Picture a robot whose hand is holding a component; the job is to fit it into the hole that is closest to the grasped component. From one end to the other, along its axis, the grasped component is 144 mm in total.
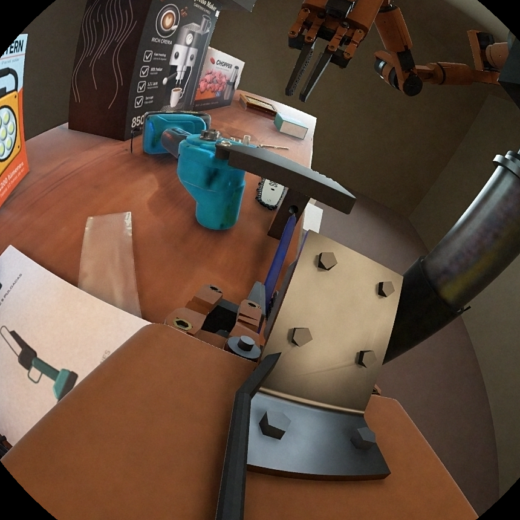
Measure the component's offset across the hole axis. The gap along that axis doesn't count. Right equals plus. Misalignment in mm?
1.7 mm
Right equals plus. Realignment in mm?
-1.7 mm
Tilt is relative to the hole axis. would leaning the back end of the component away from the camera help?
no
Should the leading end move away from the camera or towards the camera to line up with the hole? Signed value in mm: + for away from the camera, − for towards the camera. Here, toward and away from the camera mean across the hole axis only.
0.0
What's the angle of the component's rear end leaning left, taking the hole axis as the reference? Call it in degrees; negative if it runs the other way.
4
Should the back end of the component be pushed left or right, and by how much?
Right, 4°
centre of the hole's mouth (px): (293, 209)
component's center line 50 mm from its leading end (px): (283, 249)
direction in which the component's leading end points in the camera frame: [0.27, -0.78, 0.57]
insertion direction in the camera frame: [0.20, -0.65, 0.73]
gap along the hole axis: 7.6 mm
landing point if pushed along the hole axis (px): (295, 209)
